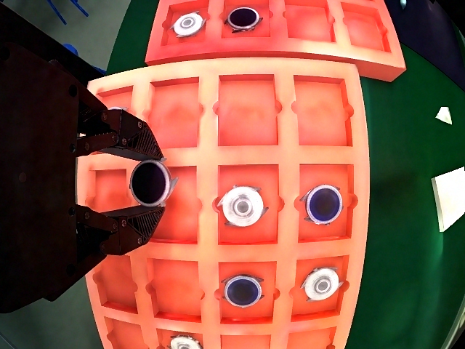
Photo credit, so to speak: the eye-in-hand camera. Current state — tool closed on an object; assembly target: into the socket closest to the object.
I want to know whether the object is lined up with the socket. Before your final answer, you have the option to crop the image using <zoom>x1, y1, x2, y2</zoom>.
<zoom>100, 120, 290, 310</zoom>
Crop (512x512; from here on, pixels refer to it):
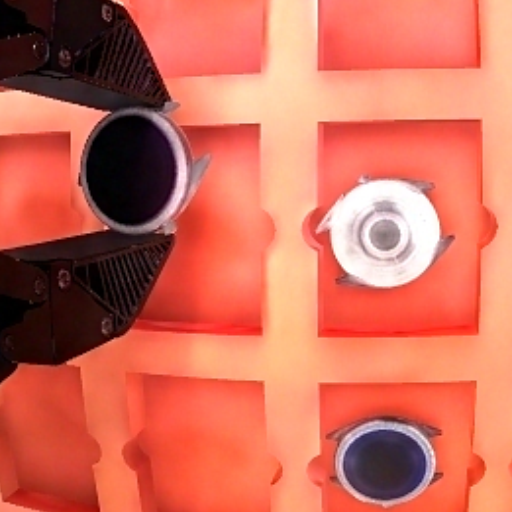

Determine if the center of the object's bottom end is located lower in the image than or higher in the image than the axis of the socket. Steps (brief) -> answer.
Leading end at (144, 170), socket at (185, 231)
Gap along the axis ≈ 29.2 mm
Pushed straight in, it lands at (176, 170)
Its miss has a component of 62.1 px up in the image
Scale that way ≈ 2.62 px/mm
Offset = 62.1 / 2.62 = 23.7 mm
Answer: higher
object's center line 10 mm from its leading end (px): (129, 170)
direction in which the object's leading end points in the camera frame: [0.16, 0.05, 0.99]
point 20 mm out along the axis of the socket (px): (165, 237)
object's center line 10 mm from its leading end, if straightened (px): (131, 171)
